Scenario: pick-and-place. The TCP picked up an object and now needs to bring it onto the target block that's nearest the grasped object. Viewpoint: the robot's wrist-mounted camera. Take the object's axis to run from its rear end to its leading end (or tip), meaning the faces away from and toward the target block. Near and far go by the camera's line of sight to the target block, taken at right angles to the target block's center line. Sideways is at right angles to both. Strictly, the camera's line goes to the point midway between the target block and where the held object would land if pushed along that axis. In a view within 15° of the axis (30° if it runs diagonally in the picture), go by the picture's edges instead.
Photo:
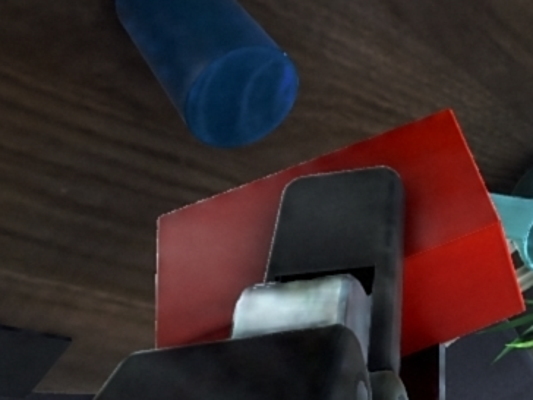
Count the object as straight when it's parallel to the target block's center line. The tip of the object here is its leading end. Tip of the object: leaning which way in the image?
Right
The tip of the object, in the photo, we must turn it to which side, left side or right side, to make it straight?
left
